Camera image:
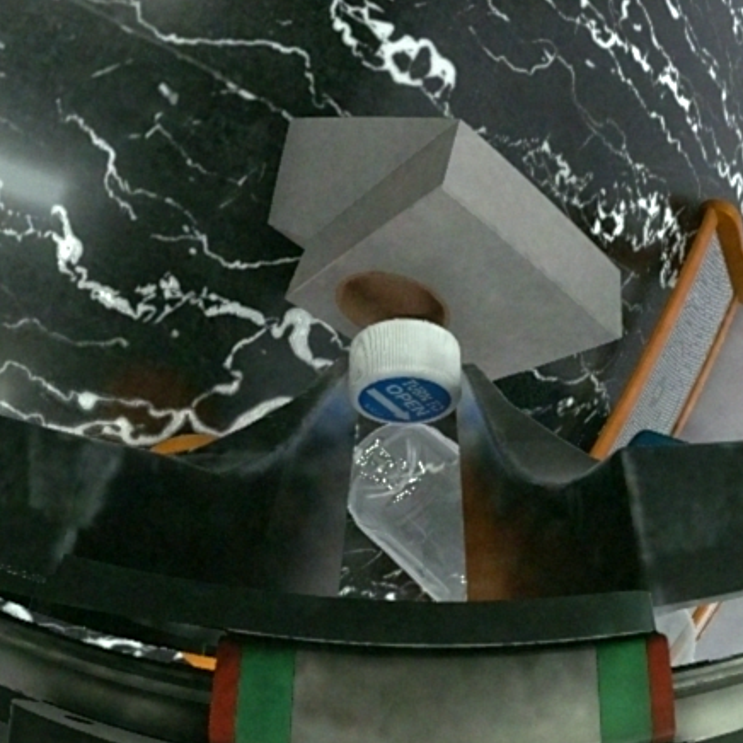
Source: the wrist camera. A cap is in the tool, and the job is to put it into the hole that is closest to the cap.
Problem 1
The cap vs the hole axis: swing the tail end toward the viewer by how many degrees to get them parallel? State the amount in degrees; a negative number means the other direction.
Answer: -7.0
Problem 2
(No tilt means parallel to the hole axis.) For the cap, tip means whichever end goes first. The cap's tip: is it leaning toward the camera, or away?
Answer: away
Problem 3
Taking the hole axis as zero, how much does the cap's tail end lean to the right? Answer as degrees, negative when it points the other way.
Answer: 11.1
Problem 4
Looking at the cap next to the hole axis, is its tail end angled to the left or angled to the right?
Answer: Right
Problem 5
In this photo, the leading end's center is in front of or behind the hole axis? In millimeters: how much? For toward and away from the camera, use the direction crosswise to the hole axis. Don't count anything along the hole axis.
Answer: 1 mm behind
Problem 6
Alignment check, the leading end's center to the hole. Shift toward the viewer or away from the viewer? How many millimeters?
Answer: 1 mm toward
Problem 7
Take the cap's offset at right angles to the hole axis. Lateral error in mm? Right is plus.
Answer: 7 mm
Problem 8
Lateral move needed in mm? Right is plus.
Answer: -7 mm
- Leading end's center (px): [404, 352]
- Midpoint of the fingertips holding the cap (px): [404, 351]
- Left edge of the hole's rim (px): [339, 295]
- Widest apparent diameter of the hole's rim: 108 px
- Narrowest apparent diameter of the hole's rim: 59 px
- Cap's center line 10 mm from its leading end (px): [404, 382]
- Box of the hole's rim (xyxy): [339, 274, 445, 339]
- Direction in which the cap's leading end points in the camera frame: [-0.01, -0.77, 0.63]
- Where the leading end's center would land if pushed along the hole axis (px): [413, 317]
